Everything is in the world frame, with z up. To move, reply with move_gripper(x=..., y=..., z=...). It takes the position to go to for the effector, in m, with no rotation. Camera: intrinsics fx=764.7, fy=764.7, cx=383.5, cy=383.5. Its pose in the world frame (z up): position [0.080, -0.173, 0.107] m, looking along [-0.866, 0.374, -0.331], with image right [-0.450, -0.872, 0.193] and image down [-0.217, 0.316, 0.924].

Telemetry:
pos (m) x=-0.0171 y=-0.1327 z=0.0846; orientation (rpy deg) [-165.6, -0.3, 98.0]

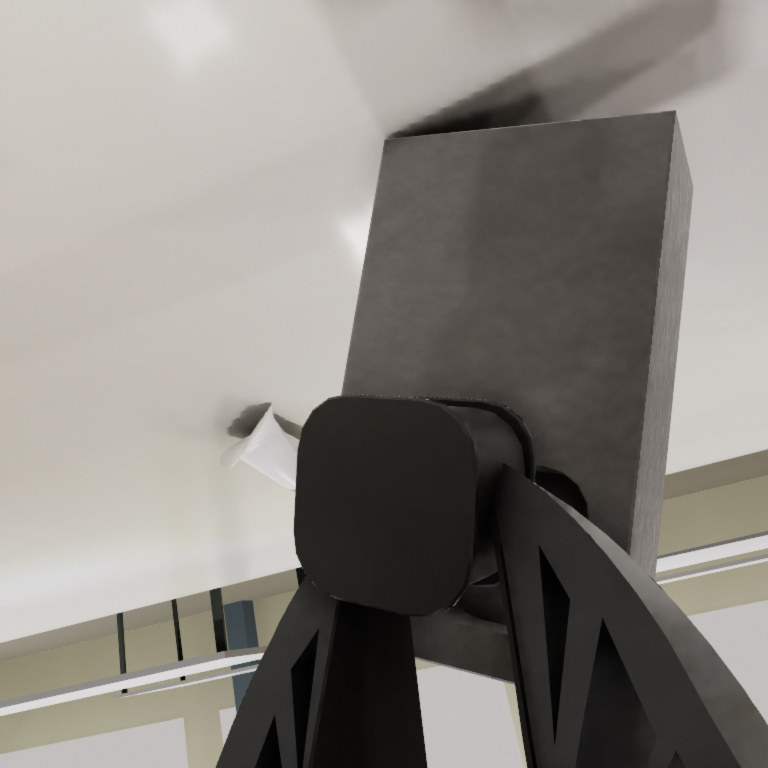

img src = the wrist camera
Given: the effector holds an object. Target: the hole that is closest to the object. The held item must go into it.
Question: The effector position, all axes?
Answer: x=-0.0171 y=-0.1327 z=0.0846
